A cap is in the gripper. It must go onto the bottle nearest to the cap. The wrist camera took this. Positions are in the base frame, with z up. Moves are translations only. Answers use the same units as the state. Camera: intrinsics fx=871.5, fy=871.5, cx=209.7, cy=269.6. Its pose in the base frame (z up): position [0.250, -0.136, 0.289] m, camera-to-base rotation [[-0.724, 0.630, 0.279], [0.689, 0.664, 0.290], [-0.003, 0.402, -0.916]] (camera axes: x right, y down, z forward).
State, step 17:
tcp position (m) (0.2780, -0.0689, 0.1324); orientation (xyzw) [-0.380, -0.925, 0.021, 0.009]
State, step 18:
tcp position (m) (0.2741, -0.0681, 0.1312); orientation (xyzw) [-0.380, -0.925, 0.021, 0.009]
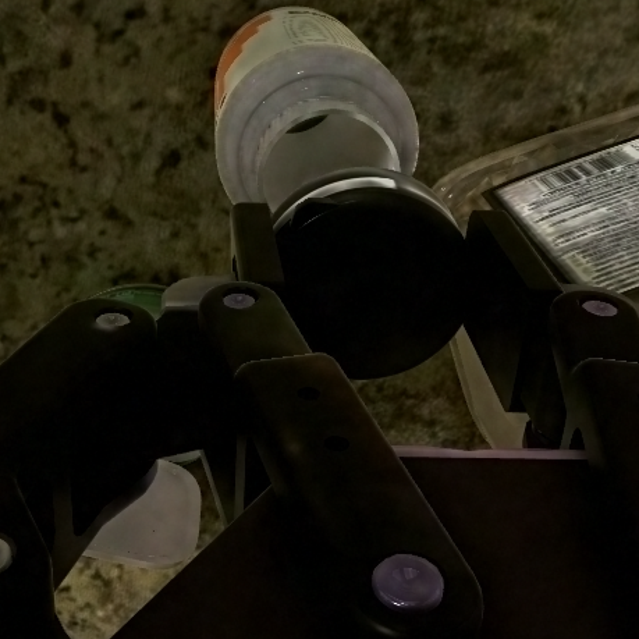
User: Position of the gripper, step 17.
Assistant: (0.2780, -0.0689, 0.1324)
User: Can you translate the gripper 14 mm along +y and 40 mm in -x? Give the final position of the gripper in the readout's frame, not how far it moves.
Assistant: (0.2341, -0.0541, 0.1312)
